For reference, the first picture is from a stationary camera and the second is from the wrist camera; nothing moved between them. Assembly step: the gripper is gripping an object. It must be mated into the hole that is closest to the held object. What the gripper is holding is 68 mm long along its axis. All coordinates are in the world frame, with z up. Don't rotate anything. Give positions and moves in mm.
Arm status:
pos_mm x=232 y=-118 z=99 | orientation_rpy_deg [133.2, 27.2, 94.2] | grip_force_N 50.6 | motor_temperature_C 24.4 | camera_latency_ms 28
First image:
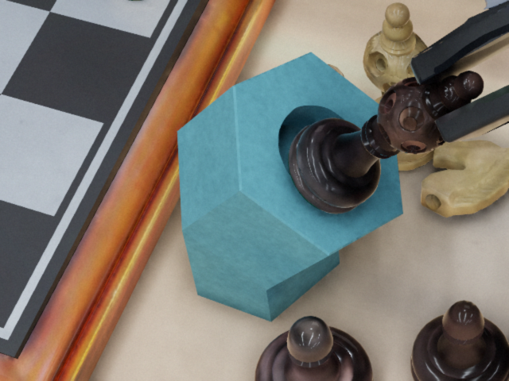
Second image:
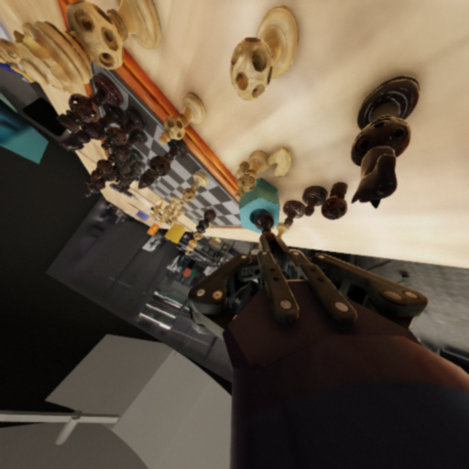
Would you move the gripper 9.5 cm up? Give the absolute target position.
x=232 y=-118 z=194

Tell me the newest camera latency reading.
28 ms
